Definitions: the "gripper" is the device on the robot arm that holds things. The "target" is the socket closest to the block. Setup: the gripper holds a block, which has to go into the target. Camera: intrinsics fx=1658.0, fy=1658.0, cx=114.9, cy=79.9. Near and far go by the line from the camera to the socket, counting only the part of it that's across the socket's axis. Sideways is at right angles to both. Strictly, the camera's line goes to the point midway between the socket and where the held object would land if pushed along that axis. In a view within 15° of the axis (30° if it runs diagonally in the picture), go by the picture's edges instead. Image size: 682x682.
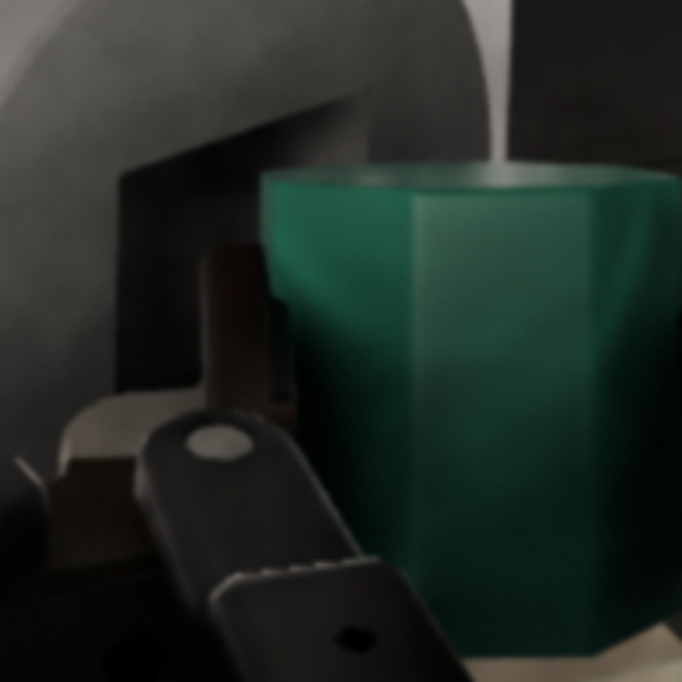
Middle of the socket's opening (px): [246, 310]
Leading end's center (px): [309, 360]
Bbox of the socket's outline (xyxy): [112, 87, 371, 551]
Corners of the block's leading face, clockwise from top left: [247, 169], [363, 162], [365, 536], [250, 572]
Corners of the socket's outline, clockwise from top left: [116, 171], [371, 87], [352, 422], [112, 551]
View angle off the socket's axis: 54°
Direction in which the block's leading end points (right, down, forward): [-0.69, 0.01, 0.72]
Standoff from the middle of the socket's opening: 9.7 mm
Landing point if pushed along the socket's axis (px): [238, 329]
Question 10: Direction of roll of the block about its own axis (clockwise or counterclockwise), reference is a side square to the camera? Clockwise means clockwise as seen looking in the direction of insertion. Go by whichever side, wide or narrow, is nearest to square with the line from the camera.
Counterclockwise
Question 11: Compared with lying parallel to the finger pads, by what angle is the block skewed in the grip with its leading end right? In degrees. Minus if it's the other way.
-45
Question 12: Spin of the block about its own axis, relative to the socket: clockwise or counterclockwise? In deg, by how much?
12° clockwise
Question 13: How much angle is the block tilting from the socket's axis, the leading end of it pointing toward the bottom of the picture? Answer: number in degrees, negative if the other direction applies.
12
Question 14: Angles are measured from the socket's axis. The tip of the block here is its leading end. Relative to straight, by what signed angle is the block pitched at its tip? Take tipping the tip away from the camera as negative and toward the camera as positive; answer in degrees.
-6°
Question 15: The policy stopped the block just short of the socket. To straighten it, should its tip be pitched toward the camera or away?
Its tip should be pitched toward the camera.
